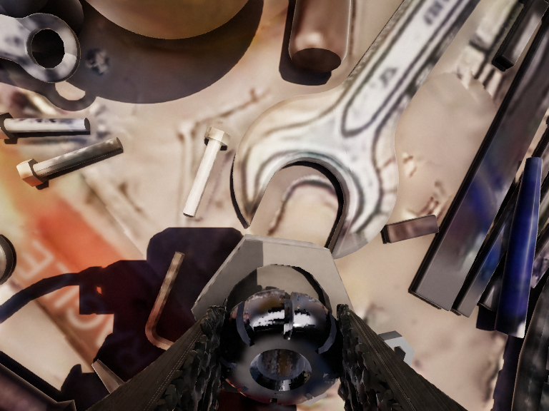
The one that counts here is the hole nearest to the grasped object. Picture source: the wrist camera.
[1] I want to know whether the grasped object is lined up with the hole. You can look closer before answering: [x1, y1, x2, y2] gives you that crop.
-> [180, 181, 410, 411]
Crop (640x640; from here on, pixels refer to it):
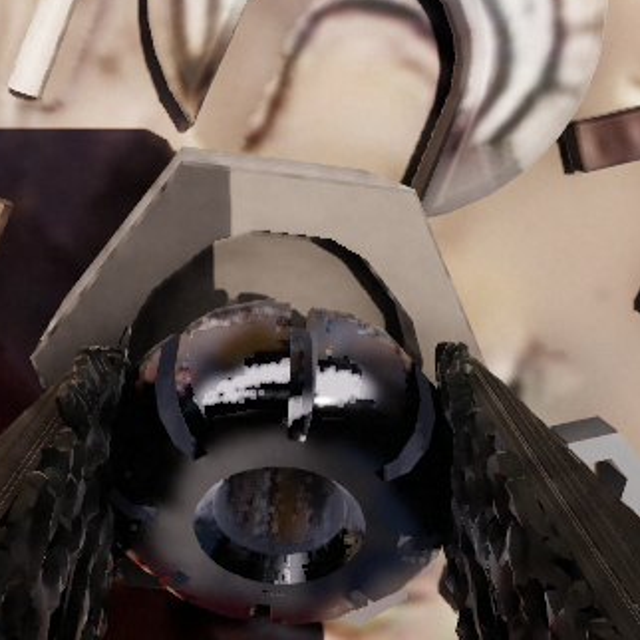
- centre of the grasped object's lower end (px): (280, 410)
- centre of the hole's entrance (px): (273, 384)
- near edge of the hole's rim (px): (227, 236)
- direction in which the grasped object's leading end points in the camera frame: [0.03, -0.41, 0.91]
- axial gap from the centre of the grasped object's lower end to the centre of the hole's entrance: 9.3 mm
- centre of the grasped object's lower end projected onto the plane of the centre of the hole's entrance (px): (272, 384)
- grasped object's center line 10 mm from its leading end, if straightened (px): (291, 445)
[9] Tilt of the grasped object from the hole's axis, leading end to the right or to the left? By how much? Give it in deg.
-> 14° right
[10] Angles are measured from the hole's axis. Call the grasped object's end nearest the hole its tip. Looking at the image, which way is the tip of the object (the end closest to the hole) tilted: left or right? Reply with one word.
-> right
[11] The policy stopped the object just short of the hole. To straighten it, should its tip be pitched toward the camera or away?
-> Its tip should be pitched away from the camera.
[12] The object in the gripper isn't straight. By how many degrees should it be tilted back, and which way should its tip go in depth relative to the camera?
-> 23°, tip away from the camera
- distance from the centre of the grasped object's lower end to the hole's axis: 0.1 mm
